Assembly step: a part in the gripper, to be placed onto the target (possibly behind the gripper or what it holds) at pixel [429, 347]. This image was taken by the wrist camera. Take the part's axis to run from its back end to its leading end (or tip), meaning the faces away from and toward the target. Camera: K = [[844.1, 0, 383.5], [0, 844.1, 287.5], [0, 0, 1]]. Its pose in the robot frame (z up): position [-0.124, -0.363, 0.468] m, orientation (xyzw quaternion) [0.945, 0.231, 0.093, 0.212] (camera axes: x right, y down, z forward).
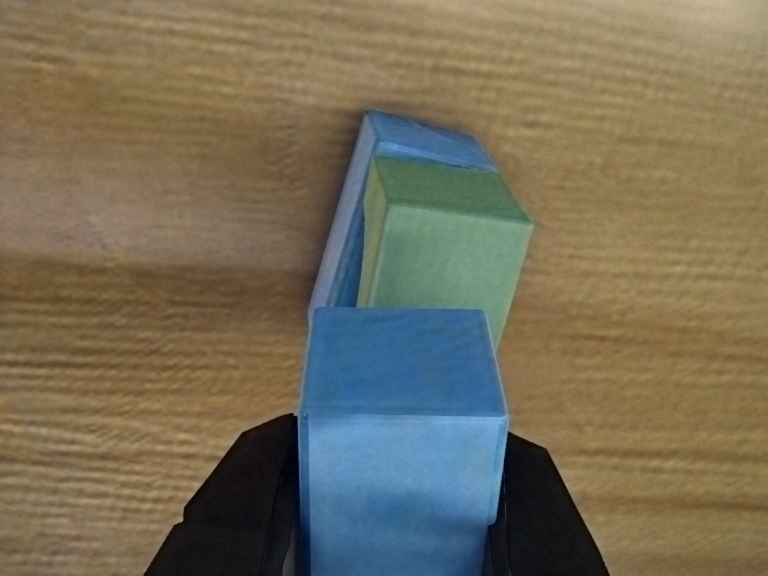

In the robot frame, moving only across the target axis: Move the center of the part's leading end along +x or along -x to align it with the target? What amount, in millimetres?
7 mm +x
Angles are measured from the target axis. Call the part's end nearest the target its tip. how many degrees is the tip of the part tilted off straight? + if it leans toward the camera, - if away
+2°
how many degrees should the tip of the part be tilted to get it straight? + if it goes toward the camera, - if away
-2°
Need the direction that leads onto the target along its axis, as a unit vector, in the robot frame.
[0.00, 0.00, -1.00]
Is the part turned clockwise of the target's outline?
No.
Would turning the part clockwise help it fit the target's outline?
Yes.
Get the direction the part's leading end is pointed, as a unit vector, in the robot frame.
[0.07, 0.10, -0.99]
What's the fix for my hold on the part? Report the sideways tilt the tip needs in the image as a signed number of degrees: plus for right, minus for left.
-7°
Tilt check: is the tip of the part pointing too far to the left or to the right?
right
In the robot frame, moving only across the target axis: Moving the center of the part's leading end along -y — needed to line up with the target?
No
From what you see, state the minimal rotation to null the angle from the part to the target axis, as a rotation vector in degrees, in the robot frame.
[-6, 4, 0]
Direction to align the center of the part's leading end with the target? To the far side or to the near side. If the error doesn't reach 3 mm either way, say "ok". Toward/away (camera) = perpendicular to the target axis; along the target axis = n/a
ok
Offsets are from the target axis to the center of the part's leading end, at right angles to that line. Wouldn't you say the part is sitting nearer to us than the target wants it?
No
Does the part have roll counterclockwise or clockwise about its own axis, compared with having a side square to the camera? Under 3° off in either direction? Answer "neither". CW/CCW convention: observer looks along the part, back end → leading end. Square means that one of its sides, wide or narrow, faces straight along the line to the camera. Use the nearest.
neither
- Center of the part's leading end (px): [392, 444]
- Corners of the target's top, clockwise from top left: [387, 200], [537, 224], [464, 471], [333, 457]
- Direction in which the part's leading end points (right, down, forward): [0.04, -0.49, 0.87]
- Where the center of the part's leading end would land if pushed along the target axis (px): [381, 365]
